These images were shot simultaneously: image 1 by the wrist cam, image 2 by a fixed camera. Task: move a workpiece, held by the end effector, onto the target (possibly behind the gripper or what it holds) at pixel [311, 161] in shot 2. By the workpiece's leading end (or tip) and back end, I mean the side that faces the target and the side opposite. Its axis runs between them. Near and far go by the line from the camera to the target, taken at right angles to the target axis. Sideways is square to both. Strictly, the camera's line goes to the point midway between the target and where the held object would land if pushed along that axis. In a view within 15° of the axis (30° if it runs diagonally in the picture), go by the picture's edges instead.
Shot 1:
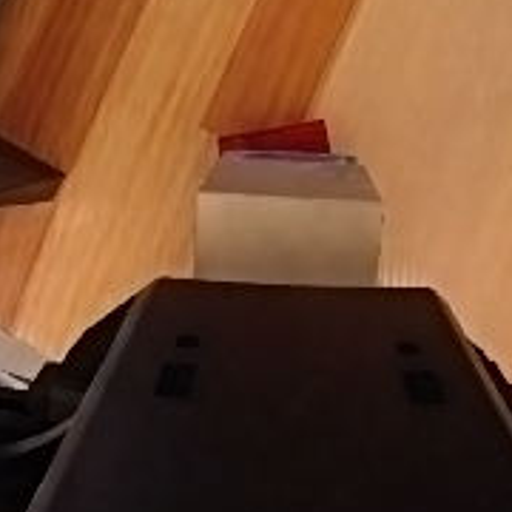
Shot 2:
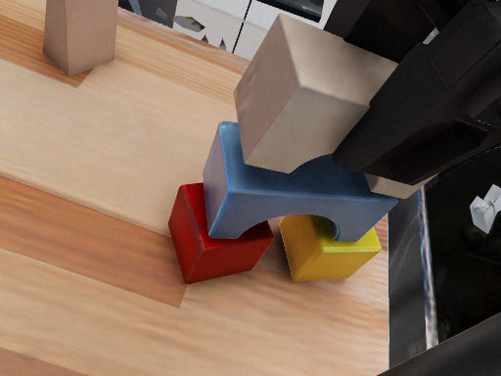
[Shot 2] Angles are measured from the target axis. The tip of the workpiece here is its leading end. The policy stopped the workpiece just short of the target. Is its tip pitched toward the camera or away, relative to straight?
Its tip is pitched toward the camera.
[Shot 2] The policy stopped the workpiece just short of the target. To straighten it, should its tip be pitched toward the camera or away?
Its tip should be pitched away from the camera.
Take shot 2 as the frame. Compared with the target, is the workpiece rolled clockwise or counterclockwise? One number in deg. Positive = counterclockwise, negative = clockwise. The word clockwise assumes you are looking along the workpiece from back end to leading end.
-1
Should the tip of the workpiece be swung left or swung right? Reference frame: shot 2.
It should be swung right.
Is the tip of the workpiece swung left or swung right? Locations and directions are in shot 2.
It's swung left.
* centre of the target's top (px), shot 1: (284, 294)
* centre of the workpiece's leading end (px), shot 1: (283, 303)
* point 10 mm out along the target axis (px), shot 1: (283, 304)
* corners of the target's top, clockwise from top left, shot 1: (222, 151), (357, 157), (344, 423), (214, 417)
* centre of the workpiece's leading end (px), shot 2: (322, 148)
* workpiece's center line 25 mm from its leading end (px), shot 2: (372, 92)
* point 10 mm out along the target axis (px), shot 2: (324, 141)
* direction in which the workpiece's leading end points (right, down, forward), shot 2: [-0.45, 0.57, 0.69]
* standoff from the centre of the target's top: 7 mm
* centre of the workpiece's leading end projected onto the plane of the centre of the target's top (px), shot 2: (313, 161)
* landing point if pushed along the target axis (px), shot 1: (283, 296)
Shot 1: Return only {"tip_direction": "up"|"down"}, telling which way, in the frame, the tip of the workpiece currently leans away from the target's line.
{"tip_direction": "up"}
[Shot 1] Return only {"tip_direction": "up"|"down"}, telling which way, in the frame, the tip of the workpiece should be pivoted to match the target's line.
{"tip_direction": "down"}
